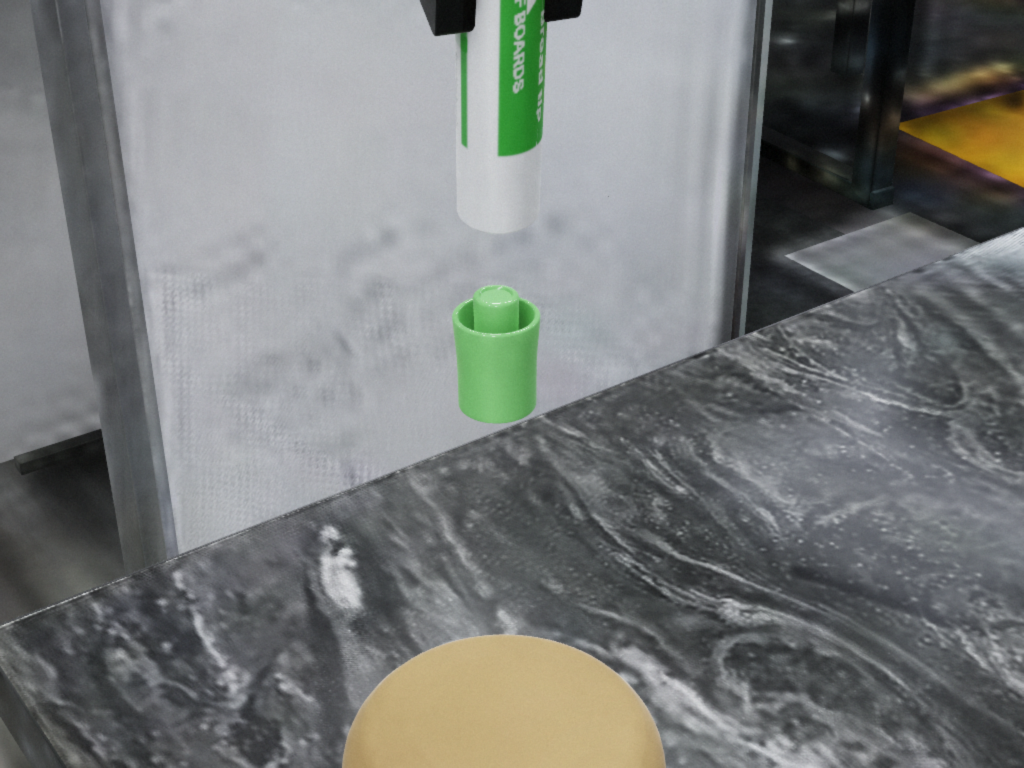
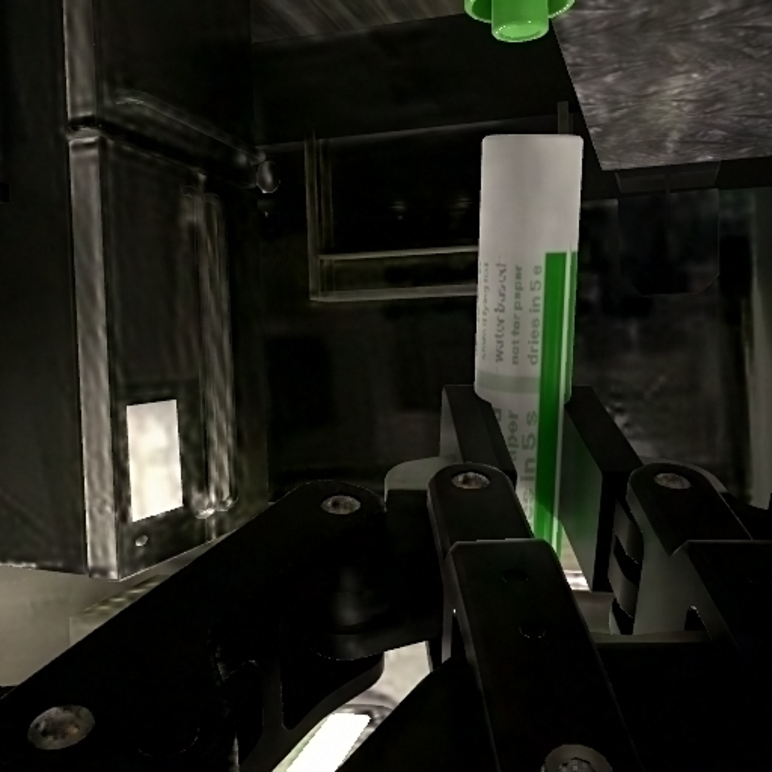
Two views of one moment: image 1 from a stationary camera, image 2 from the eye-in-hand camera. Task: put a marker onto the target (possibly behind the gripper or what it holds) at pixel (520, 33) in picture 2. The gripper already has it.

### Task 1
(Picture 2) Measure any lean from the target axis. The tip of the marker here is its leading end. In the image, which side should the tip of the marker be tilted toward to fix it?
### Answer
Left

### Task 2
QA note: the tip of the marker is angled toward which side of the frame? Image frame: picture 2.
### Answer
Right

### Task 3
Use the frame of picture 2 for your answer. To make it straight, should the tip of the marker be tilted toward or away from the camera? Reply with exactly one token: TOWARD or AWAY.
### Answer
AWAY

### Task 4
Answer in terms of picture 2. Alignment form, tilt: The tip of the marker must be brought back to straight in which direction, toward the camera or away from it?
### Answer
The tip must be brought back 10° away from the camera.

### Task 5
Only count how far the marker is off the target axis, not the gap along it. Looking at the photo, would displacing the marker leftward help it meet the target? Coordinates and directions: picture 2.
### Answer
Yes

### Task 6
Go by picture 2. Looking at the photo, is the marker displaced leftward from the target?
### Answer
No

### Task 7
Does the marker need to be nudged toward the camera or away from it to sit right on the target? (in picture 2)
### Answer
Away from it
